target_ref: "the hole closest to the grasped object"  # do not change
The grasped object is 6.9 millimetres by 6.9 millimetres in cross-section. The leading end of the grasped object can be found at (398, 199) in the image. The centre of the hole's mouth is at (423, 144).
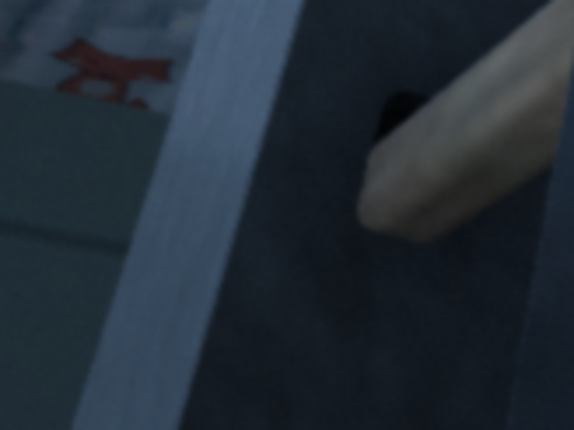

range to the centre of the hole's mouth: 17.0 cm
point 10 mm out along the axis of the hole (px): (465, 112)

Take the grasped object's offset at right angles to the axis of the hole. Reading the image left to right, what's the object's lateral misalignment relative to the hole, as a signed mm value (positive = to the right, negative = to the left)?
-3.7 mm

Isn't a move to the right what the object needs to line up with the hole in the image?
Yes
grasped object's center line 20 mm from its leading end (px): (489, 131)
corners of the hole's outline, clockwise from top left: (389, 85), (479, 113), (457, 204), (364, 177)

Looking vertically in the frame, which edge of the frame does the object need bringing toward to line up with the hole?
The top edge
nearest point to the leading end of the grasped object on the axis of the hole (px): (453, 121)
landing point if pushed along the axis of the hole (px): (369, 220)
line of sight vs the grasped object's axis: 22°
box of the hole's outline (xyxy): [364, 85, 479, 204]
